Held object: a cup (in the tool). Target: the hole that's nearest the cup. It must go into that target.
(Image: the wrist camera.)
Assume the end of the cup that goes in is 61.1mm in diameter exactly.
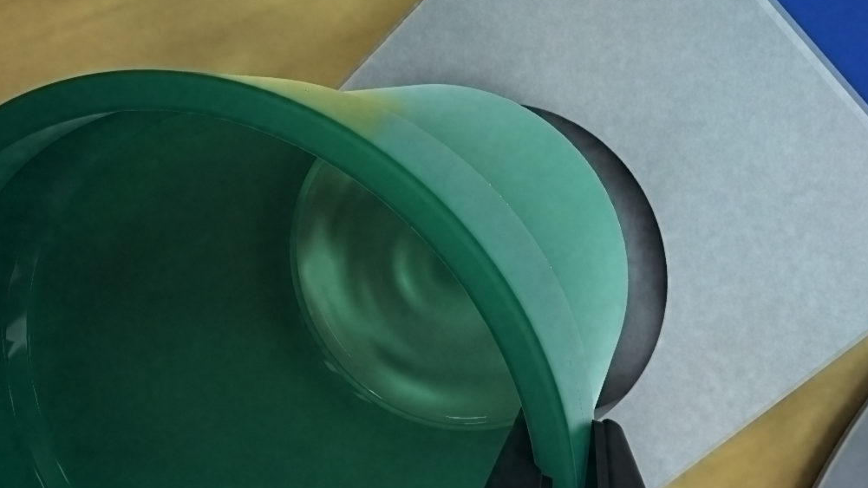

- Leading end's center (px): (453, 266)
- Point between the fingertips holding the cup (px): (559, 428)
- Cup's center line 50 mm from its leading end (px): (319, 367)
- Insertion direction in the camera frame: [0.33, -0.14, 0.93]
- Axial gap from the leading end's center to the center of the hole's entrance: 21 mm
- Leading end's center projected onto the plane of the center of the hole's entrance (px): (500, 251)
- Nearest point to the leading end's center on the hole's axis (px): (450, 294)
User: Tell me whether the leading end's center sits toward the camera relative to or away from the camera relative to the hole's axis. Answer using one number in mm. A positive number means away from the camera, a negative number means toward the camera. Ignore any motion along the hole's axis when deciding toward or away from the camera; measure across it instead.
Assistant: -2
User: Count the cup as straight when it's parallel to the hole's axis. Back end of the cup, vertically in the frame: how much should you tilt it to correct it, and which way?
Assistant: 8°, up
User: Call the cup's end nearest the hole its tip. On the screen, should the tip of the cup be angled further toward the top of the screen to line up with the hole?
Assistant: No
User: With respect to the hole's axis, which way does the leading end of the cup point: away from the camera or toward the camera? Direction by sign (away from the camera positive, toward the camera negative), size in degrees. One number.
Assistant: 2
